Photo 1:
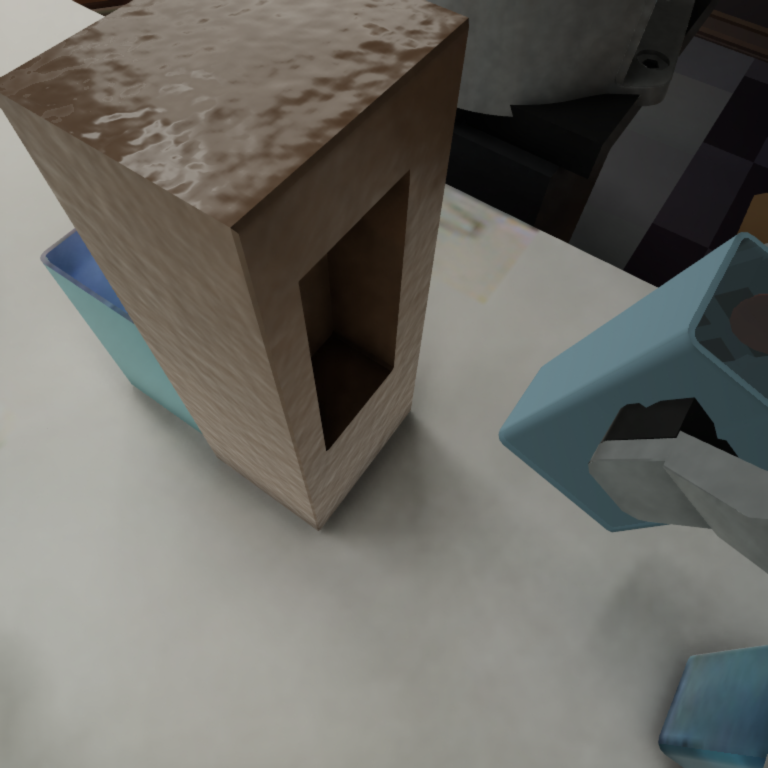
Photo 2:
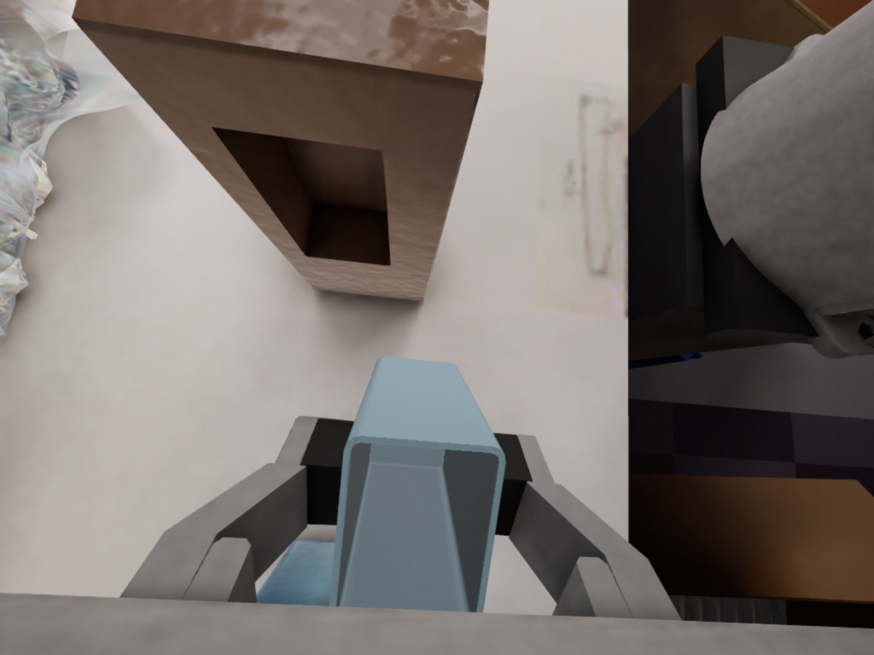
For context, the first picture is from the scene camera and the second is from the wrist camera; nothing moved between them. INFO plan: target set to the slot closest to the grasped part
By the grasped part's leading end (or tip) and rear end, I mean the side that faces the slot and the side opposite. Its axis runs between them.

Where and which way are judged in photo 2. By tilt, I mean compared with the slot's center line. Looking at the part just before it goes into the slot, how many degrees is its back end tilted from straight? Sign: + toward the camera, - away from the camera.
-16.8°
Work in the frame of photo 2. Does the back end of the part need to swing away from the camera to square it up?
No
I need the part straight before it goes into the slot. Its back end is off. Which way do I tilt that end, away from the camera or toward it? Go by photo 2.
Toward the camera.
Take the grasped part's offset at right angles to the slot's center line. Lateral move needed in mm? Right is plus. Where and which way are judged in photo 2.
-29.3 mm
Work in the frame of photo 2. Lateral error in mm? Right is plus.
29.3 mm
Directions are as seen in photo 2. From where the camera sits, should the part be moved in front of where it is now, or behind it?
in front
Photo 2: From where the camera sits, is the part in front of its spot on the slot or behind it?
behind
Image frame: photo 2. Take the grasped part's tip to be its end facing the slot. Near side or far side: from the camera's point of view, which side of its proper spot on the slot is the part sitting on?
Far side
